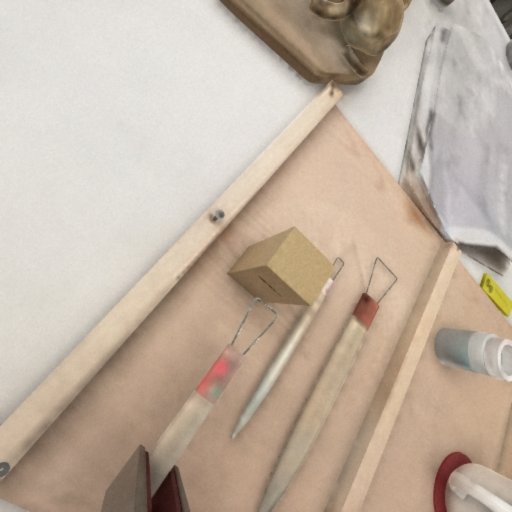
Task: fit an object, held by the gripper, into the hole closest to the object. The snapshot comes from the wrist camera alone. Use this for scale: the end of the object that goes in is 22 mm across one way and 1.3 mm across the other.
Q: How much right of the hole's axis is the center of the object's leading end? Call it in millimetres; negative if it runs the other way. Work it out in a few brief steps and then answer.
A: Leading end at [268, 305], hole at [270, 286]
Gap along the axis ≈ 13.8 mm
Pushed straight in, it lands at [279, 289]
Its miss has a component of 8.8 px right
Scale that way ≈ 1.42 px/mm
Offset = 8.8 / 1.42 = 6.2 mm
Answer: 6.2
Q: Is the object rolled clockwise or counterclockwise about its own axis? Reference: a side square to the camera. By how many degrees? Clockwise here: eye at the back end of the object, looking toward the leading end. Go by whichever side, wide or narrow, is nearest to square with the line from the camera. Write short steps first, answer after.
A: Across its leading end, its midline runs from [257, 295] to [278, 314]
Square to the camera, that would run from [256, 296] to [280, 314]
So it's rolled about 23° clockwise
Answer: Clockwise, 23°
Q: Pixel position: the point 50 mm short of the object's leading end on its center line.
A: [222, 371]
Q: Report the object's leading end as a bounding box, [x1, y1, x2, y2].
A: [257, 295, 279, 314]
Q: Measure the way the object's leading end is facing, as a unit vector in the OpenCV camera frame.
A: [0.58, -0.74, 0.34]
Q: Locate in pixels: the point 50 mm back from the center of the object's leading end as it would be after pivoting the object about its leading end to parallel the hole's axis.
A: [222, 371]
